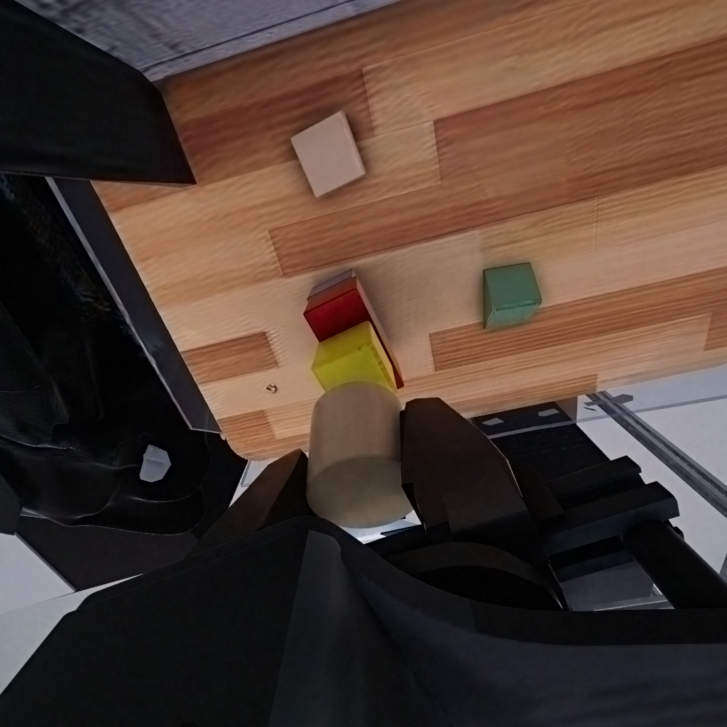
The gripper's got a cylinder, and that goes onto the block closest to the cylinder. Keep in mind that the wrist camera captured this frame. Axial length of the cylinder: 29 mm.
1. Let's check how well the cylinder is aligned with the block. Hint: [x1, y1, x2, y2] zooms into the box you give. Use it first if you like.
[240, 280, 530, 570]
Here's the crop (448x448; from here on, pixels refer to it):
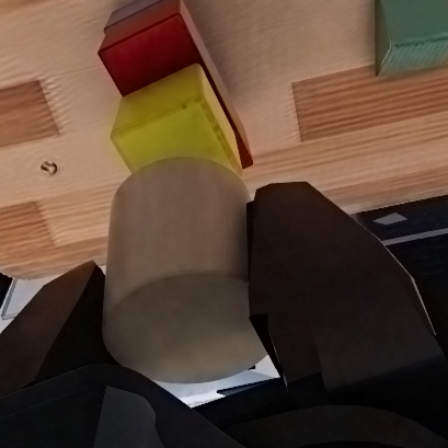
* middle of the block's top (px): (177, 159)
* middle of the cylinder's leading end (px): (181, 212)
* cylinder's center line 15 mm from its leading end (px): (187, 267)
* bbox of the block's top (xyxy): [106, 95, 244, 215]
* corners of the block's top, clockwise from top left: (106, 138), (200, 95), (244, 178), (156, 215)
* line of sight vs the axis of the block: 30°
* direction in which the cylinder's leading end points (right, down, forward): [-0.08, -0.54, 0.84]
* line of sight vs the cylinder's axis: 42°
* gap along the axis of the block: 39.3 mm
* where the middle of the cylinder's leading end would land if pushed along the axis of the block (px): (182, 128)
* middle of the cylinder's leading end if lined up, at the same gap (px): (174, 249)
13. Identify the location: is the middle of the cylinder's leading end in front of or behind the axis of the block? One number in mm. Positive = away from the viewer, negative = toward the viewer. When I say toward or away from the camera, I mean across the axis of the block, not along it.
-9.7
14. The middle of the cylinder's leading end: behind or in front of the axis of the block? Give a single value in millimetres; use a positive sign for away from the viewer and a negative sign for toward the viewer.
-9.7
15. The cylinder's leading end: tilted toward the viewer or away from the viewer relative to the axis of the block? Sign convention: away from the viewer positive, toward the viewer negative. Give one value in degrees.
-6
